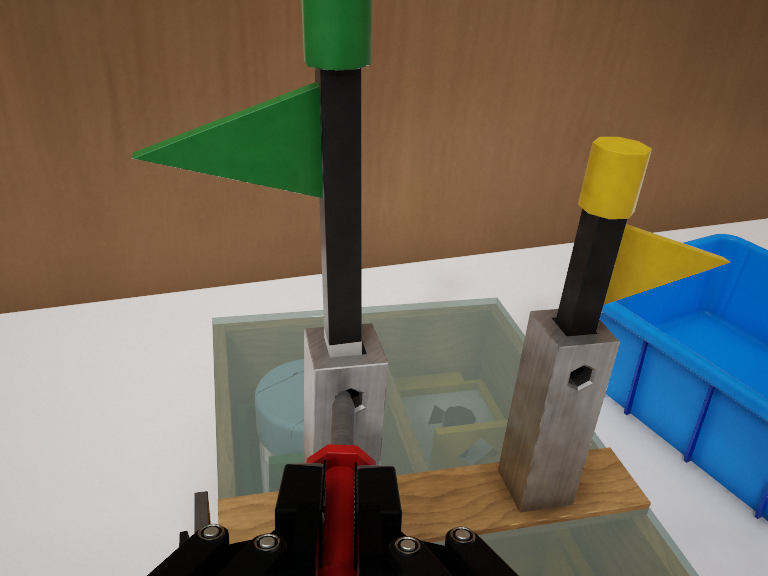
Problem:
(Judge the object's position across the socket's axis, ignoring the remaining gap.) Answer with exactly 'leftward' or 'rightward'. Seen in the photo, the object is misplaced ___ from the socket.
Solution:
leftward
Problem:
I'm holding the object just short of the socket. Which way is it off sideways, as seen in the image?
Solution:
Left.
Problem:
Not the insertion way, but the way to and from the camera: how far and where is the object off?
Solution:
3.7 mm too close to the camera
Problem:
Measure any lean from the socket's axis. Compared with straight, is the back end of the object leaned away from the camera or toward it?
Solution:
Toward the camera
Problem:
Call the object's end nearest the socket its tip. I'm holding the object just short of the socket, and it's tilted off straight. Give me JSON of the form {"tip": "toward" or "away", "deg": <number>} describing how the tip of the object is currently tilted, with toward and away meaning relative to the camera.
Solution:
{"tip": "away", "deg": 3}
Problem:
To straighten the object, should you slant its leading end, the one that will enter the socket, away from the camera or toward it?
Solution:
toward
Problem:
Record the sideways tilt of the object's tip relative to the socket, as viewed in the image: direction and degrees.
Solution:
Right, 12°
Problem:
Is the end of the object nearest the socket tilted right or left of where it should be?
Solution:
right
